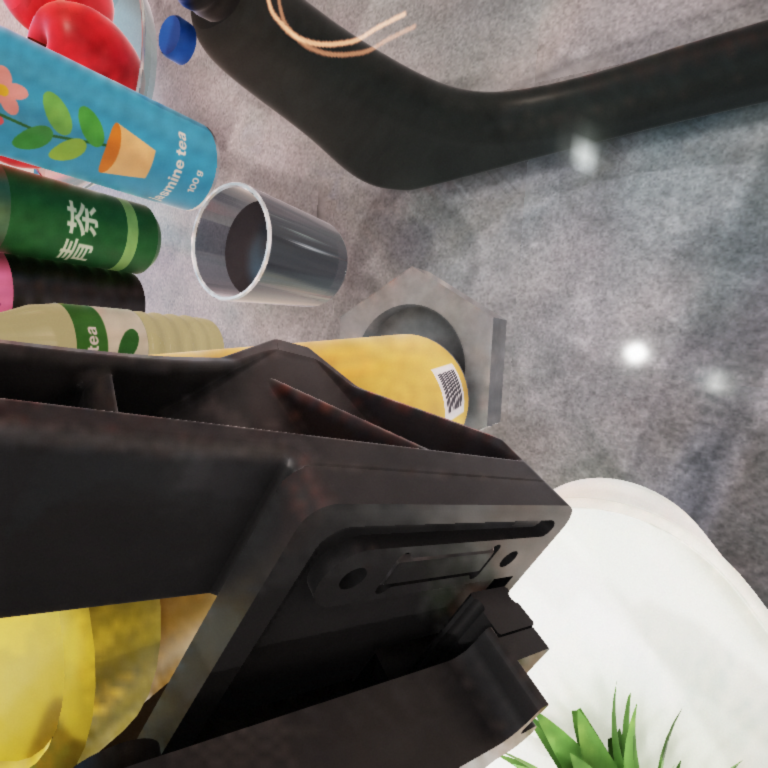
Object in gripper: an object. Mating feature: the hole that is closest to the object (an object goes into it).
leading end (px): [408, 396]
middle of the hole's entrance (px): [406, 366]
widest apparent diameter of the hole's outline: 124 px
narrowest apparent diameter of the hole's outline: 109 px
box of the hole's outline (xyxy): [355, 304, 465, 428]
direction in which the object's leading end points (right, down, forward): [0.41, -0.12, 0.91]
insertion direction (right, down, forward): [0.53, -0.04, 0.85]
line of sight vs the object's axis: 23 degrees
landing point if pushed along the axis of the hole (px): [413, 396]
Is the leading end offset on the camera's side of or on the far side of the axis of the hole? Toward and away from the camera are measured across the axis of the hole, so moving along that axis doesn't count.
camera's side
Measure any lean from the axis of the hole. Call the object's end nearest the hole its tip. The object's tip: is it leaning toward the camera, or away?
away
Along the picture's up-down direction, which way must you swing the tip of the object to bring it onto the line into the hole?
Downward
